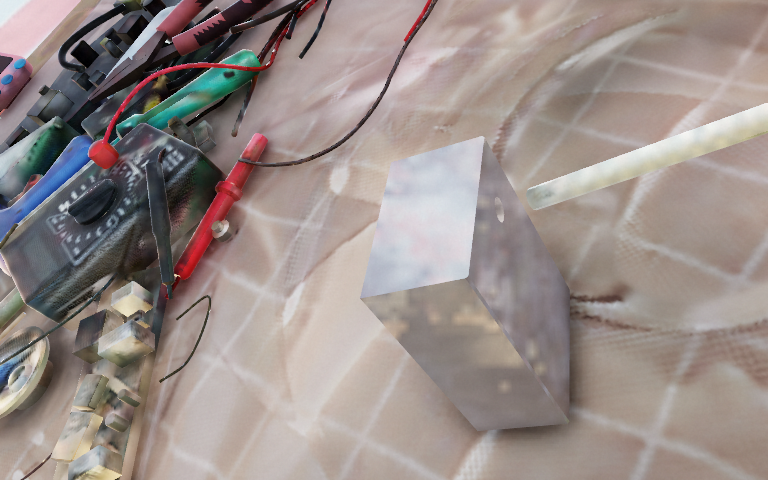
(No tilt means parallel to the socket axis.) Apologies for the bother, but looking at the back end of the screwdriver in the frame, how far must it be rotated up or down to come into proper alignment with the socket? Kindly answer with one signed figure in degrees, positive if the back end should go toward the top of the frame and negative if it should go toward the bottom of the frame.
-7°
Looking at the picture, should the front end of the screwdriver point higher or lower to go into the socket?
higher
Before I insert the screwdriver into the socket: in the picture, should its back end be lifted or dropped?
Dropped
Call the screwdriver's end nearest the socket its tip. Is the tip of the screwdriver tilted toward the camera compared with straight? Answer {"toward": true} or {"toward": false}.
{"toward": false}
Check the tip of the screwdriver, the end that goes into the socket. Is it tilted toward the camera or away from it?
Away from it
